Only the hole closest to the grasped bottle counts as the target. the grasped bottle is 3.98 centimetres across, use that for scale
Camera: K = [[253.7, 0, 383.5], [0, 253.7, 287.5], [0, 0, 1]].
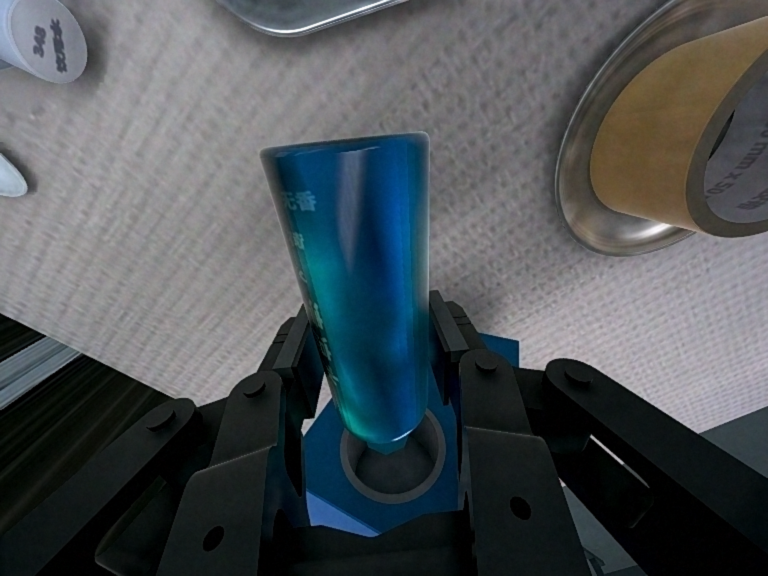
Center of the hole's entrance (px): (392, 439)
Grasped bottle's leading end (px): (386, 429)
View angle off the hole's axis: 30°
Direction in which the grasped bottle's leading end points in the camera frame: [0.09, 0.85, 0.52]
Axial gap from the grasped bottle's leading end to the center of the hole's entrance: 2 mm
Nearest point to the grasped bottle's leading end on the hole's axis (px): (392, 437)
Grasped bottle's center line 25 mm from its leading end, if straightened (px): (383, 394)
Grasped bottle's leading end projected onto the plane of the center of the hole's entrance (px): (386, 431)
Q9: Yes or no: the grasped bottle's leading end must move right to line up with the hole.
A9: Yes
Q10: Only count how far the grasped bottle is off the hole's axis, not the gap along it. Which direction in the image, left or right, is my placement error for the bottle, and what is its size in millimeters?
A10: Left, 2 mm
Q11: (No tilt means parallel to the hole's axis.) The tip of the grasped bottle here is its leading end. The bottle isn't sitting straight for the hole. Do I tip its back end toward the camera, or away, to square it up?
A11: Away
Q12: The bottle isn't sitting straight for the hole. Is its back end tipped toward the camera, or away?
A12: Toward
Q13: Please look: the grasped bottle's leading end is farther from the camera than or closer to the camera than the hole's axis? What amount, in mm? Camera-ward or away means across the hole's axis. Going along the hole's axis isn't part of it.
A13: 4 mm farther
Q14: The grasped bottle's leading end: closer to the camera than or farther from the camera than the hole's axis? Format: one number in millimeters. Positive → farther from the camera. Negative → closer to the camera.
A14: 4
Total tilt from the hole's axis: 3°
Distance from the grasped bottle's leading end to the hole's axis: 5 mm
